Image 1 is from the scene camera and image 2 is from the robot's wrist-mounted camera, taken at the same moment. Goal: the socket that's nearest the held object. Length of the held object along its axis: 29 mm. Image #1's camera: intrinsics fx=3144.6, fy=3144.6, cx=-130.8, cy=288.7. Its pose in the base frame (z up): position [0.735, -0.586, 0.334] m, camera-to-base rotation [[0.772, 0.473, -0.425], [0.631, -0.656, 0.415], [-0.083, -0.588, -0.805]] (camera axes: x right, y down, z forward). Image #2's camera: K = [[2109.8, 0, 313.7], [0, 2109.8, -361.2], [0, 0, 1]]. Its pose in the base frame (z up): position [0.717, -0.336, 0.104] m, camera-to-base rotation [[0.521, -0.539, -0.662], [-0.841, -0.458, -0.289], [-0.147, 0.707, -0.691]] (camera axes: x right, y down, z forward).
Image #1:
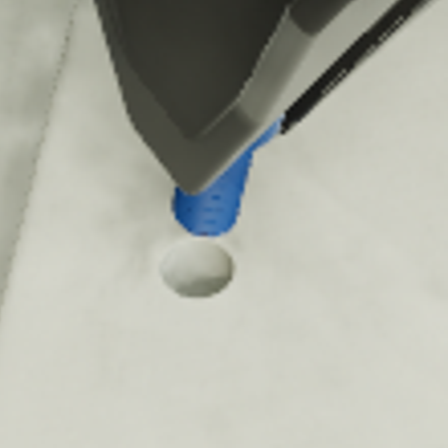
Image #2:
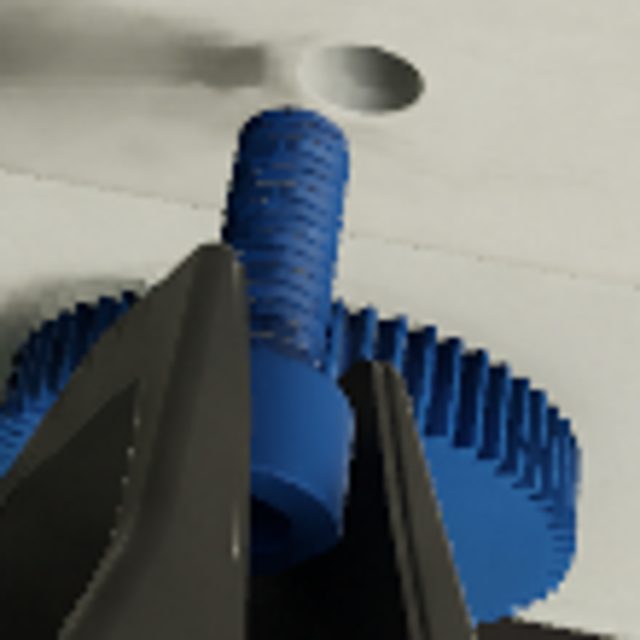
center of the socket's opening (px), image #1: (197, 267)
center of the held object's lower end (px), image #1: (204, 212)
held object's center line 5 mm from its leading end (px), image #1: (209, 188)
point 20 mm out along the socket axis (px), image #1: (197, 167)
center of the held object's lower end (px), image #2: (294, 144)
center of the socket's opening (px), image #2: (361, 81)
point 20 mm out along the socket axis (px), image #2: (321, 339)
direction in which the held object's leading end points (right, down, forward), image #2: [0.12, -0.61, 0.78]
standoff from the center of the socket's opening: 6 mm
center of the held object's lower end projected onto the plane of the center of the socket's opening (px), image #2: (307, 70)
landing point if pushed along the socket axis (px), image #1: (203, 242)
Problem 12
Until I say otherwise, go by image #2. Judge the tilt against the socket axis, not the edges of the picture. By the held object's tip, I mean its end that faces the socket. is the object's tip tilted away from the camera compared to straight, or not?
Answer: yes
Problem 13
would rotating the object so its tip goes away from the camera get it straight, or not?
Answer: no
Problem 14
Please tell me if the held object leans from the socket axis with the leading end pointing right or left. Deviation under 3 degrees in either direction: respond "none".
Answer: none
